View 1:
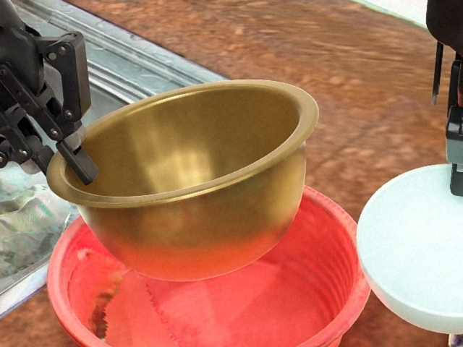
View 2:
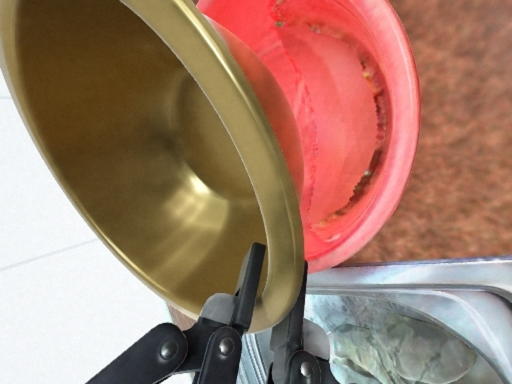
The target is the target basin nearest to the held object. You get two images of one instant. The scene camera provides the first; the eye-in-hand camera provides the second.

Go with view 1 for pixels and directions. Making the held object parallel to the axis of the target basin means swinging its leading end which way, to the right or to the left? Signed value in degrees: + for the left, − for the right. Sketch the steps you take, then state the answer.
Leading end at [210, 245]
50 mm back along its center line: [193, 183]
If it were straight, that would be at [207, 190]
The difference has a component of 13.6 px to the left
At about 1.41 px/mm, that's 13.6 / 1.41 = 9.6 mm
Its back end leans asin(9.6 / 50) = 11° that way, so its leading end points to the right
So: 11
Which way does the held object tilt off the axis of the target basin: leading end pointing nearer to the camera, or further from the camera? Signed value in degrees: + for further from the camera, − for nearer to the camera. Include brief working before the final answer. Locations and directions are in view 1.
If it were straight, the held object would be seen about 51° from end-on
It's seen about 64° from end-on
Its back end leans 64 - 51 = 13° further from the camera, so its leading end points nearer to the camera
So: -13
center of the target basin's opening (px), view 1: [209, 263]
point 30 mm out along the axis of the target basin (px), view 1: [207, 231]
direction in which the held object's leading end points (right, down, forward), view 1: [0.23, 0.89, 0.40]
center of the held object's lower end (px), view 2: [226, 137]
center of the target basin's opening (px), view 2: [244, 137]
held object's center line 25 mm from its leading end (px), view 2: [204, 149]
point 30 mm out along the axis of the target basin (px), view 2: [216, 139]
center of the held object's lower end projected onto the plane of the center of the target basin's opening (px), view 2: [243, 136]
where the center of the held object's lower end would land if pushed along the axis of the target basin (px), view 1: [211, 264]
